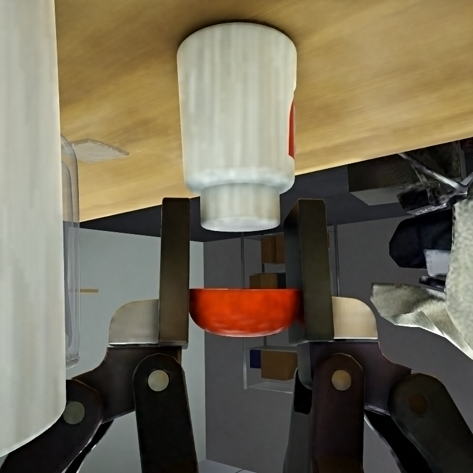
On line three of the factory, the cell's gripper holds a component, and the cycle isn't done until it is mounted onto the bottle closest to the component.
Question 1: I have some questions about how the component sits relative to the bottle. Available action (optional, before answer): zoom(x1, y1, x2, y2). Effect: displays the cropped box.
zoom(130, 150, 340, 360)
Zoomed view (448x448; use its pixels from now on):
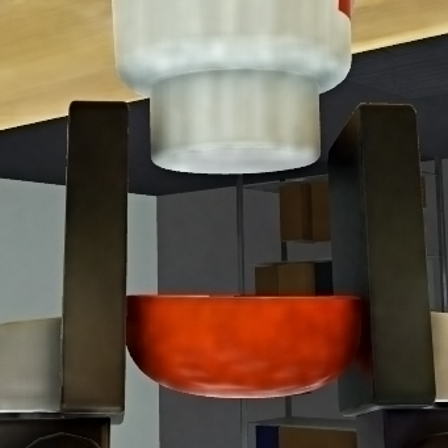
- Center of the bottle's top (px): x=236, y=162
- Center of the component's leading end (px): x=242, y=295
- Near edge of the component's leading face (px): x=242, y=296
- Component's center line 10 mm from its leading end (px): x=242, y=377
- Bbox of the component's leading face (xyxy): [122, 294, 362, 296]
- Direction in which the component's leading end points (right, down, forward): [0.00, -0.99, 0.10]
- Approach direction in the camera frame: [-0.02, -0.99, 0.13]
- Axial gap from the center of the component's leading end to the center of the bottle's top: 17.2 mm
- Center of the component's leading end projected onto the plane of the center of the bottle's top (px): x=239, y=159
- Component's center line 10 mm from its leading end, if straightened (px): x=244, y=377
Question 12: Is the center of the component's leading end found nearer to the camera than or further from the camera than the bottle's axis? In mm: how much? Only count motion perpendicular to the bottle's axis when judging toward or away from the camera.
2.8 mm nearer
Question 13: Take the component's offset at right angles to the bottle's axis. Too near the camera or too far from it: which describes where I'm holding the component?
Too near the camera.
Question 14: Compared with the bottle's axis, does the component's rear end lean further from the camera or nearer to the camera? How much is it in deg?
1.7° further
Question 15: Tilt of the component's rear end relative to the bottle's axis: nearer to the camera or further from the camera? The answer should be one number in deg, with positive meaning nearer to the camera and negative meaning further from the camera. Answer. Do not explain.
-1.7
